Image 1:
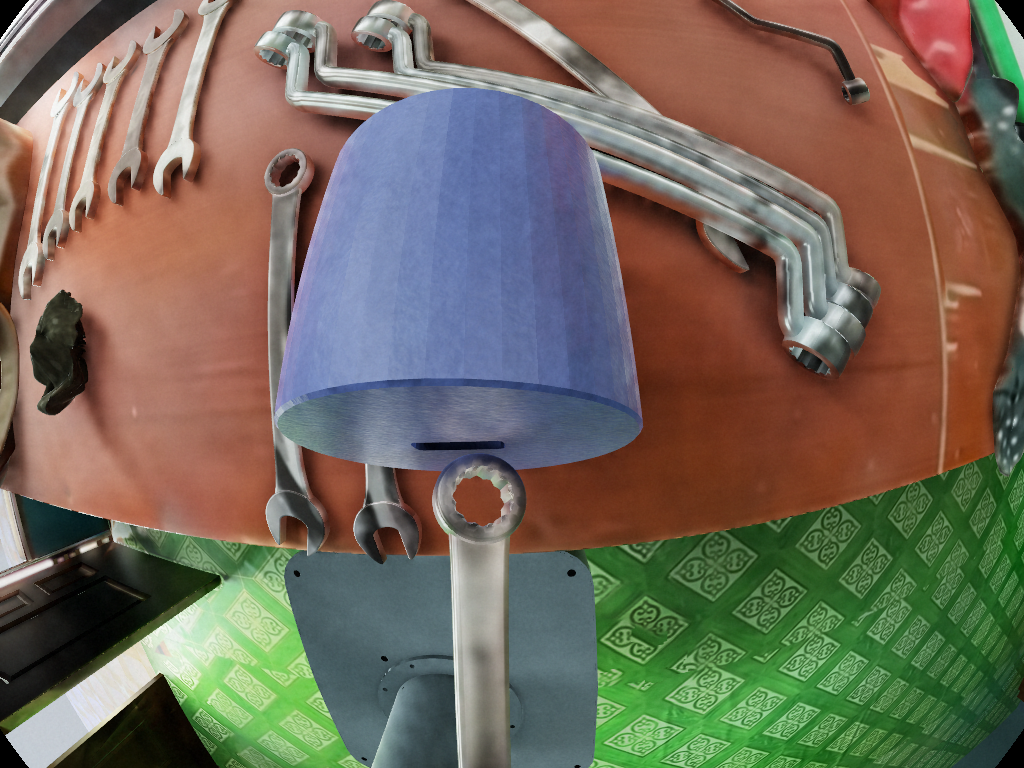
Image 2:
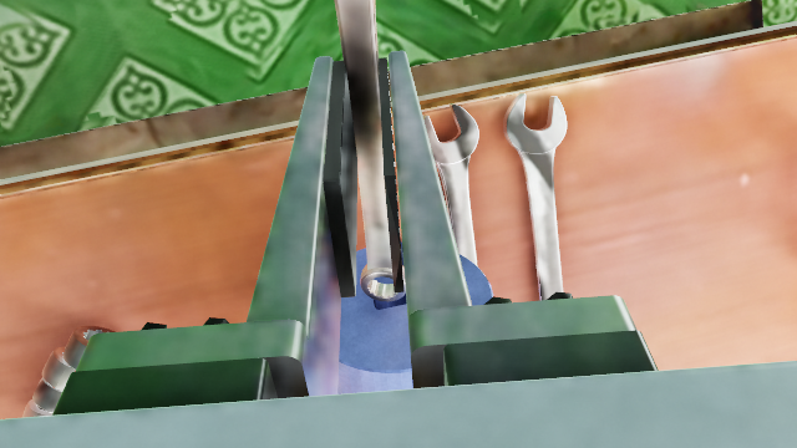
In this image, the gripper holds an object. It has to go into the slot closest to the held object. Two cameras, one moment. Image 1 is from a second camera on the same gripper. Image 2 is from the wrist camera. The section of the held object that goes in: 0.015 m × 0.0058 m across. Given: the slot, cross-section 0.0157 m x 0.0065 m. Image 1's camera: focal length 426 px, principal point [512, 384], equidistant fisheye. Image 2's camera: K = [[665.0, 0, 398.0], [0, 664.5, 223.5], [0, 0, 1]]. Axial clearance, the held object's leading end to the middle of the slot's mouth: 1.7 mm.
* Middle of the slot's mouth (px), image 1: [458, 446]
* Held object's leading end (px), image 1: [479, 455]
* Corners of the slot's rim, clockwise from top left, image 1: [407, 442], [503, 440], [506, 448], [418, 450]
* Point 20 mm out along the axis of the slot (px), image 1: [458, 566]
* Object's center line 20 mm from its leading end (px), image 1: [480, 577]
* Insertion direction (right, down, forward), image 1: [-0.02, -0.94, 0.34]
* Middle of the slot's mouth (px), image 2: [397, 298]
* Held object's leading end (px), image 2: [386, 296]
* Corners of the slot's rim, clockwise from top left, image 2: [371, 297], [419, 287], [424, 300], [375, 310]
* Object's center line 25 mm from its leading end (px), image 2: [380, 240]
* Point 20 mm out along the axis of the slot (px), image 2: [392, 249]
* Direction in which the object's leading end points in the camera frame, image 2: [0.06, 0.73, 0.68]
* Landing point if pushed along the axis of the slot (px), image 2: [387, 300]
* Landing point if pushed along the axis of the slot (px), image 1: [479, 445]
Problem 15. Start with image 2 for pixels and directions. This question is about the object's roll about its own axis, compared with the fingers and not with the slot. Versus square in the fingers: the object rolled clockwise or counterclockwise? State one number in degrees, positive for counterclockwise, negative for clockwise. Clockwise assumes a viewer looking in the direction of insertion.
-9
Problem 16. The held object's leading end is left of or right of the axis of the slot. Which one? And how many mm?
3.5 mm left
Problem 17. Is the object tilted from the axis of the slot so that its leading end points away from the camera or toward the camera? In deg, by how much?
7 deg away
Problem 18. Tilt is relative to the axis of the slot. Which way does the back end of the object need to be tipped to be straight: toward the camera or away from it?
The back end needs to be tipped away from the camera.
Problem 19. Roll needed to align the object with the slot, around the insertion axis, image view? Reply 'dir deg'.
ccw 19
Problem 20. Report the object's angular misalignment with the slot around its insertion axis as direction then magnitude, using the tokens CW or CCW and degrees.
CW 19
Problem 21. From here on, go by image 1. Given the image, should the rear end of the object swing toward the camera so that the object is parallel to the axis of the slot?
No
